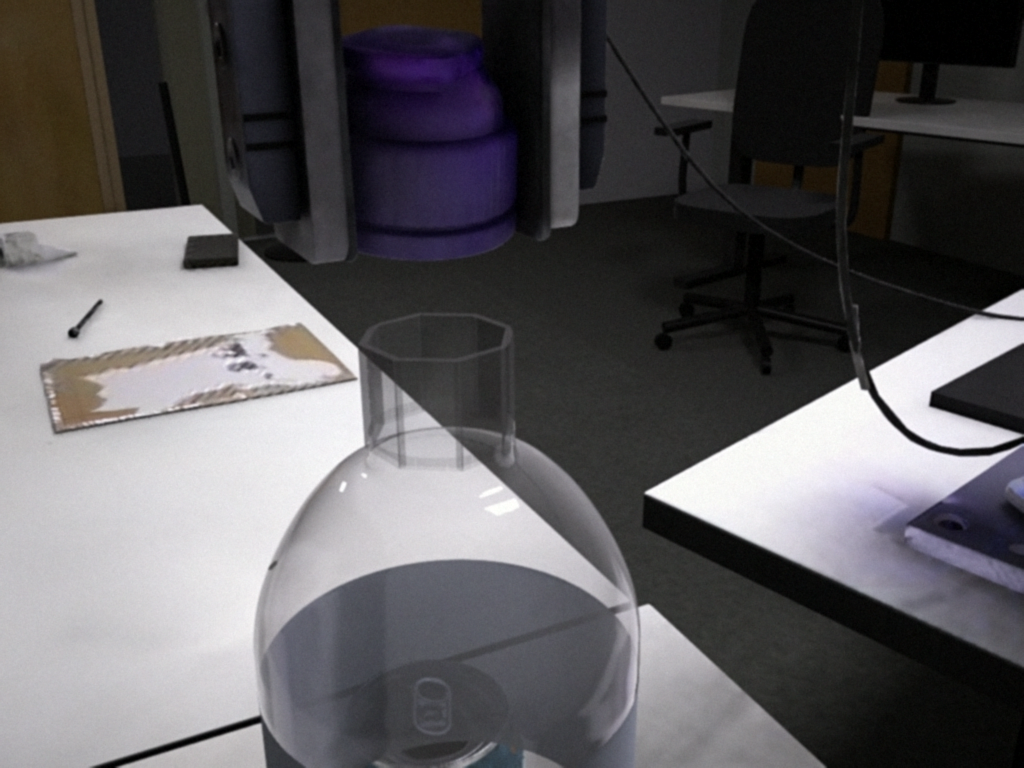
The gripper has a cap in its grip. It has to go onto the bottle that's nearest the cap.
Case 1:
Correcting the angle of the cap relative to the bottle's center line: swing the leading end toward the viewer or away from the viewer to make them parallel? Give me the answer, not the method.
toward
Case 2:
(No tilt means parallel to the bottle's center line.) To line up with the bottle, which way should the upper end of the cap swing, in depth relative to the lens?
Away from the lens
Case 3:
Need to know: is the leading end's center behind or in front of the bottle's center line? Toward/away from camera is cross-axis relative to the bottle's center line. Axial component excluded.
in front
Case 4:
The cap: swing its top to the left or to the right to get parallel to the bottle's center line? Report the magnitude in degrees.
left, 3°
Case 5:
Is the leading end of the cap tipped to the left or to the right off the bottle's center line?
left
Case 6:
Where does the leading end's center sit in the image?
(415, 223)
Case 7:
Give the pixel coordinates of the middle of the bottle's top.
(436, 335)
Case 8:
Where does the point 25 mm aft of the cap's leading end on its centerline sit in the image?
(416, 62)
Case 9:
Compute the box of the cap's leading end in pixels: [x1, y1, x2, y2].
[314, 190, 514, 262]
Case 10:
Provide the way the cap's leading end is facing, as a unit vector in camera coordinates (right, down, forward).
[-0.05, 0.87, 0.49]
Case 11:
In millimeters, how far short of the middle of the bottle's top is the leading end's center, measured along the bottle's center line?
19 mm
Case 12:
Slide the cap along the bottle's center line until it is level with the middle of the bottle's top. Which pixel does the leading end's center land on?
(420, 338)
